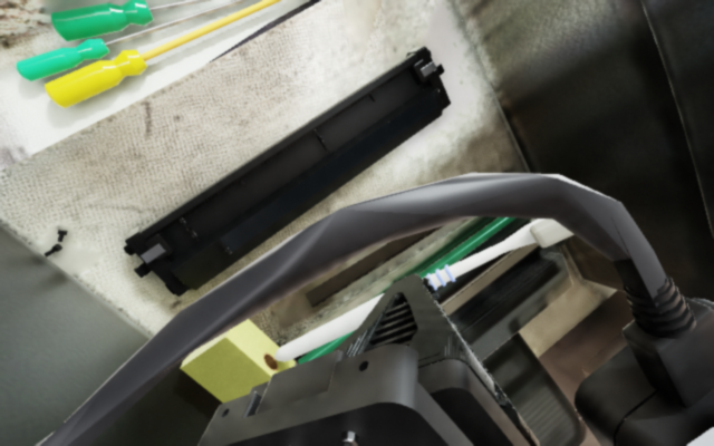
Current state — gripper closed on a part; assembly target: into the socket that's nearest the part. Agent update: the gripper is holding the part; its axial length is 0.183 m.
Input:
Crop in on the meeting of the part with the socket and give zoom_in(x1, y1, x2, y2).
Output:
zoom_in(240, 290, 360, 410)
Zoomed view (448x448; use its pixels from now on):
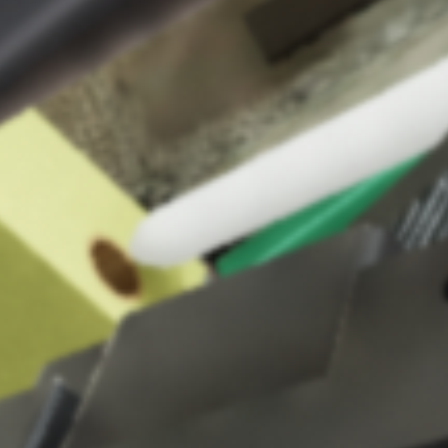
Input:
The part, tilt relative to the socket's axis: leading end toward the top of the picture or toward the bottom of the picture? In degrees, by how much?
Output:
4 degrees up
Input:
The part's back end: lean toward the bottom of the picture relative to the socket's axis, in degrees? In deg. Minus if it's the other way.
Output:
4
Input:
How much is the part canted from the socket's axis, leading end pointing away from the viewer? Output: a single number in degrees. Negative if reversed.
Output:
0
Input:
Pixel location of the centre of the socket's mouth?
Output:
[114, 268]
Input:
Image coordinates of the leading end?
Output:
[136, 252]
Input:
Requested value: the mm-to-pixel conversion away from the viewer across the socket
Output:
4.5
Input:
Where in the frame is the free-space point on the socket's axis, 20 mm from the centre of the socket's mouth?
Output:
[199, 216]
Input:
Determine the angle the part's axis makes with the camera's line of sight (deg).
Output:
48
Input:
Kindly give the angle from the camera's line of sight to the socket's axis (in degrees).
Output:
47
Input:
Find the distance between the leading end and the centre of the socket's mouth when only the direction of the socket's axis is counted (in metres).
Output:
0.0069
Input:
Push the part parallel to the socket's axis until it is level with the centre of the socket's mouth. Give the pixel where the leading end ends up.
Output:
[107, 270]
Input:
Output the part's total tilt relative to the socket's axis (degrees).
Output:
4
